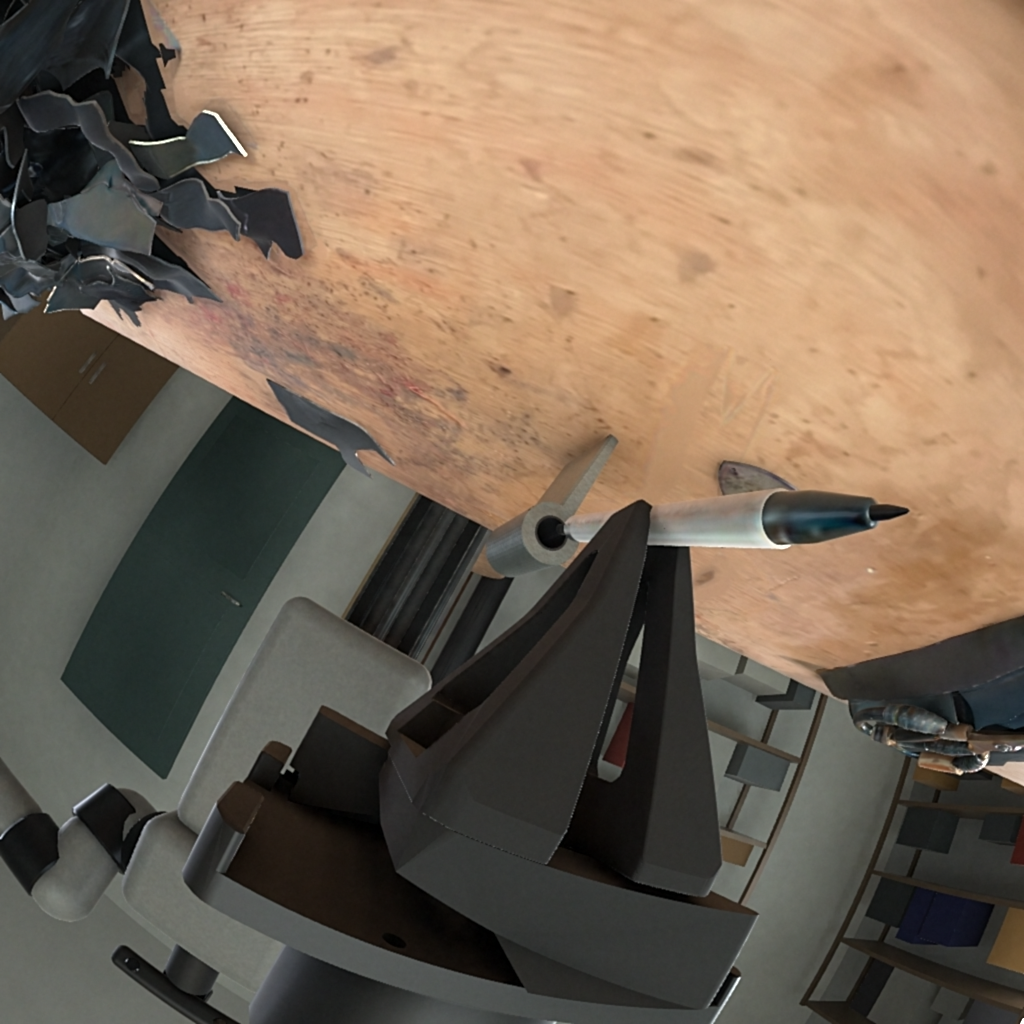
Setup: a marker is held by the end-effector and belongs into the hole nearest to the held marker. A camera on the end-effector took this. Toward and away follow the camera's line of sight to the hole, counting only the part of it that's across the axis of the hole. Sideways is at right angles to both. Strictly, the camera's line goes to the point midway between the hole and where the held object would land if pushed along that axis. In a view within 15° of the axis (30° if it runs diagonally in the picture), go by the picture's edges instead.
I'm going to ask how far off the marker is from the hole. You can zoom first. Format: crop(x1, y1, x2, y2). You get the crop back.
crop(500, 470, 610, 580)
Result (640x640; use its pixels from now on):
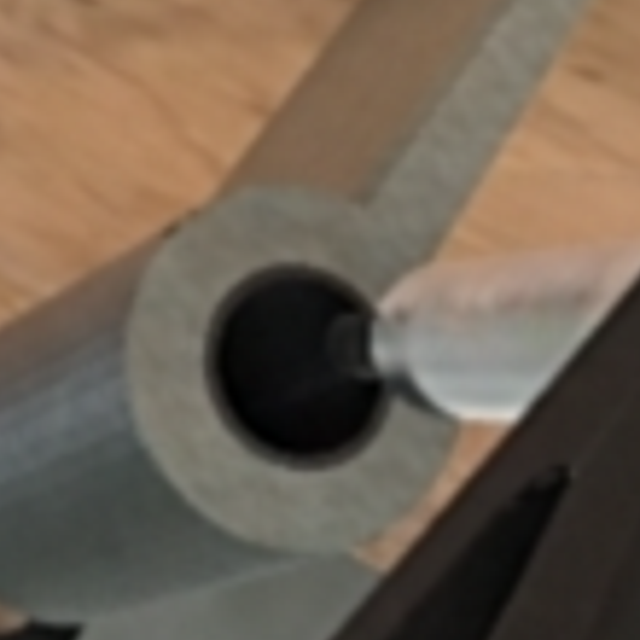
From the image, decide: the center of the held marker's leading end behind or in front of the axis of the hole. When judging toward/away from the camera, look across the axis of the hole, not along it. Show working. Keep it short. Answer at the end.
Leading end at [352, 344], hole at [300, 366]
Gap along the axis ≈ 2.3 mm
Pushed straight in, it lands at [337, 350]
Its miss has a component of 40.2 px away from the viewer
Scale that way ≈ 13.45 px/mm
Offset = 40.2 / 13.45 = 3.0 mm
Answer: behind
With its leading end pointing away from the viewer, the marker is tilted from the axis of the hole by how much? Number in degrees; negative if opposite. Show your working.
If it were straight, the marker would be seen about 28° from end-on
It's seen about 16° from end-on
Its tail end leans 28 - 16 = 12° toward the viewer, so its leading end points away from the viewer
Answer: +12
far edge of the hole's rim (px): [375, 334]
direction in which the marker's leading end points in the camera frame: [-0.18, 0.04, 0.98]
